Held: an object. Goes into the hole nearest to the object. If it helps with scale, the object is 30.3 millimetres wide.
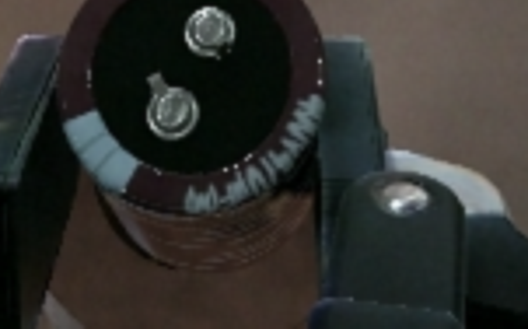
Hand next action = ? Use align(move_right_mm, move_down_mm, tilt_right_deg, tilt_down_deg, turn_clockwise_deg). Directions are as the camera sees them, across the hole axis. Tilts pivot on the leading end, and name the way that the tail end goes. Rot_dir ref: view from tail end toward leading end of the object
align(-1.3, -4.2, 8, -1, 0)

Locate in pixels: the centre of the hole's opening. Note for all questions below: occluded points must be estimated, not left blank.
(195, 162)

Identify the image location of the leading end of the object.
(213, 161)

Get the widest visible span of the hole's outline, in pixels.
208 px

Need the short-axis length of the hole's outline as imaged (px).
202 px

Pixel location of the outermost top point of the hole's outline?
(197, 63)

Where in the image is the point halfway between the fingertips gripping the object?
(207, 114)

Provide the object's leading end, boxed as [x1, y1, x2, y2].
[108, 57, 319, 275]

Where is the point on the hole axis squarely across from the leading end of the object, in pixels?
(205, 132)

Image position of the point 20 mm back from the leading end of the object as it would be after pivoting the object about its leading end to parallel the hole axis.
(228, 123)

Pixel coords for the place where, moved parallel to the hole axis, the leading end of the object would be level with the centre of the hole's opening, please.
(202, 190)
